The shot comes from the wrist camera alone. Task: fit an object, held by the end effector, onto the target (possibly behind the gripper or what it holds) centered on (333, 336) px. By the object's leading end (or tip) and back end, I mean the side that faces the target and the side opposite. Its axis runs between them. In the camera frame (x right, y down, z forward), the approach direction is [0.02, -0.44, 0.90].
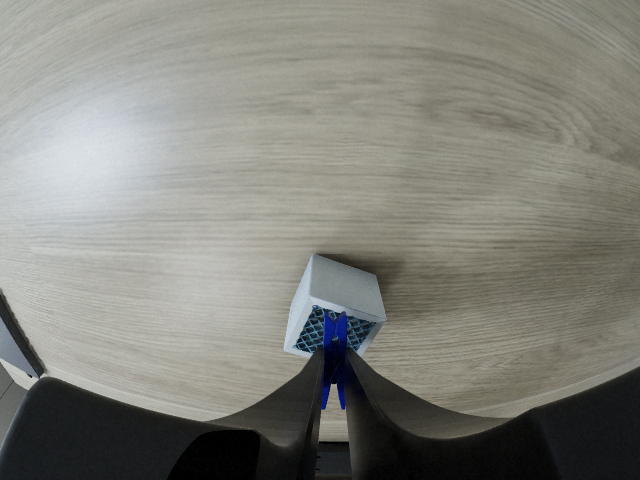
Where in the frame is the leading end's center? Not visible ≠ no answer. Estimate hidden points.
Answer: (333, 359)
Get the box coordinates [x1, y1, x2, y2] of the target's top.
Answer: [282, 294, 388, 369]
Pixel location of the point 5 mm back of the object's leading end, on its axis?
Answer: (333, 363)
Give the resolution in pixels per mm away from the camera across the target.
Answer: 1.5
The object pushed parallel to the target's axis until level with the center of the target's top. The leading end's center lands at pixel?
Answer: (333, 336)
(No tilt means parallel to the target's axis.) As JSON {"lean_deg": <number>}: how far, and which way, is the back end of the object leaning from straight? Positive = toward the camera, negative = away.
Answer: {"lean_deg": 24.8}
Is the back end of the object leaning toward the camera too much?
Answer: Yes
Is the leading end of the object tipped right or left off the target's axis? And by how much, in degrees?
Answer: 1.3 degrees left
